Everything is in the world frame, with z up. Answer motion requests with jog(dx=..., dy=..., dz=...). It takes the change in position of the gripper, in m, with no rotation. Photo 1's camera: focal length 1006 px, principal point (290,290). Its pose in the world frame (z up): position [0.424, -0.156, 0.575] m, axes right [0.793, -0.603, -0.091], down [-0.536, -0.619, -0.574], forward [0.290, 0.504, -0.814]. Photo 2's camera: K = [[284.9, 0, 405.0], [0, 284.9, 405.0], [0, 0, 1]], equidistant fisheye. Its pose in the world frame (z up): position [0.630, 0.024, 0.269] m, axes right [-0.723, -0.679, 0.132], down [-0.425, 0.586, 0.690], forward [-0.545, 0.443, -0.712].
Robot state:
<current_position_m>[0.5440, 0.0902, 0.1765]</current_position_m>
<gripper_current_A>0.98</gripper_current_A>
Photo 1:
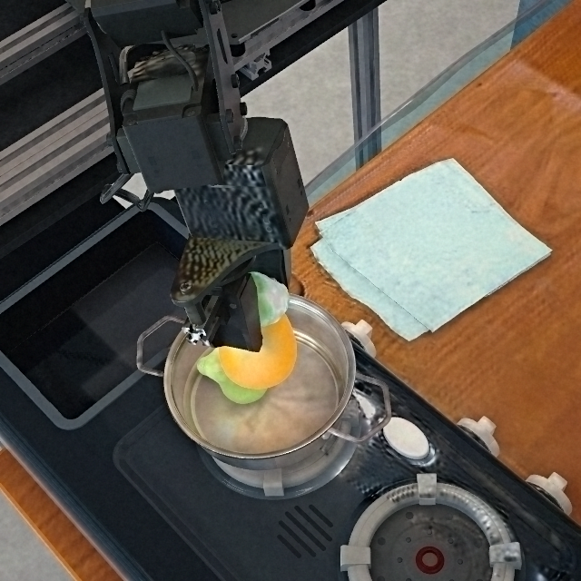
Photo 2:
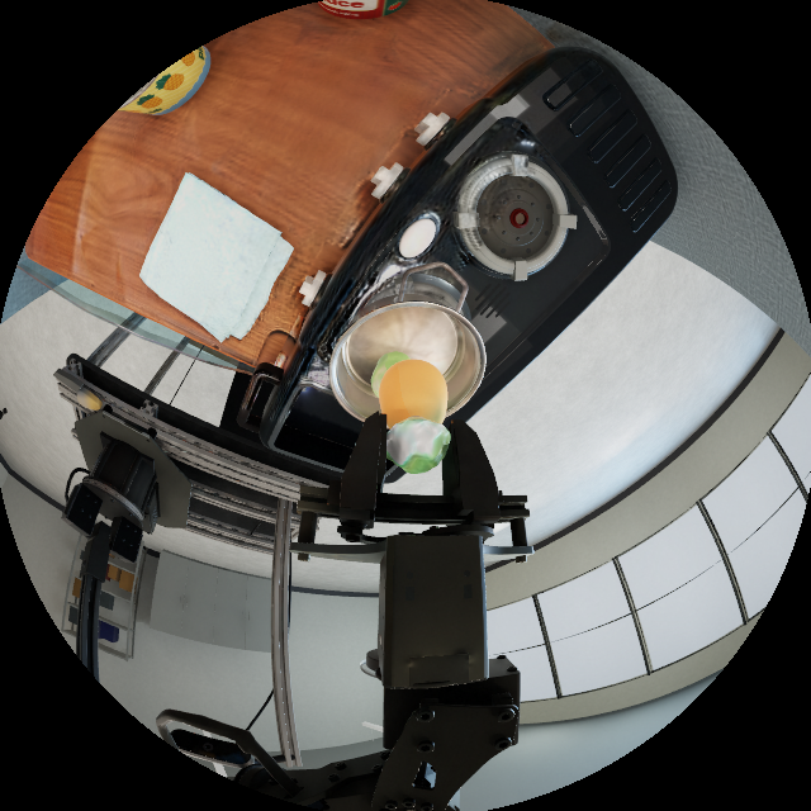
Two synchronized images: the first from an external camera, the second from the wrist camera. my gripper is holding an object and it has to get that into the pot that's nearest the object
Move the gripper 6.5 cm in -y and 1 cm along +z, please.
jog(dx=0.0000, dy=-0.0650, dz=0.0100)
